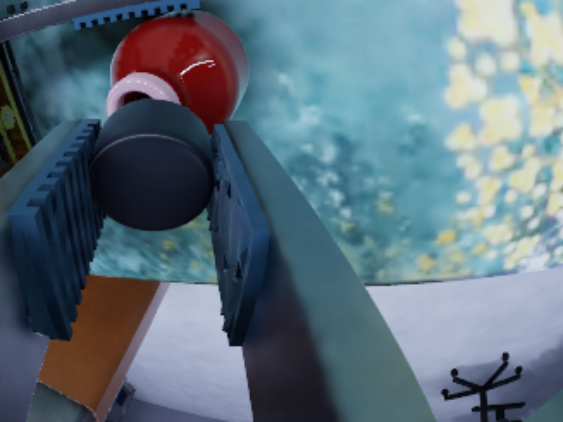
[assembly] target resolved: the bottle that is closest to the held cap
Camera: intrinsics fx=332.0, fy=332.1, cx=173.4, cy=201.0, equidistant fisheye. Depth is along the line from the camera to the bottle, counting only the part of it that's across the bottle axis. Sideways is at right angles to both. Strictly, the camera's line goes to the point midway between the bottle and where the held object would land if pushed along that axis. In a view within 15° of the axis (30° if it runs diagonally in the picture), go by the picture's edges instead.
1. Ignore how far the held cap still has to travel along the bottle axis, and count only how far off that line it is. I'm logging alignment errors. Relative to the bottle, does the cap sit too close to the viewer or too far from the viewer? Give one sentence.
It sits too close to the viewer.
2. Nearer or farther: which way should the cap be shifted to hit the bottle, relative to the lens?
Farther
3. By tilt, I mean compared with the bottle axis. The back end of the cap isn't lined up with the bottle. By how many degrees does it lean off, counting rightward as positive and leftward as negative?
+15.8°
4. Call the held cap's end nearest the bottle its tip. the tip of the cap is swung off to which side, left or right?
left
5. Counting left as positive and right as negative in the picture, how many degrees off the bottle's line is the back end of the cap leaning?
-15.8°
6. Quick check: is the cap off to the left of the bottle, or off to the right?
It's off to the right.
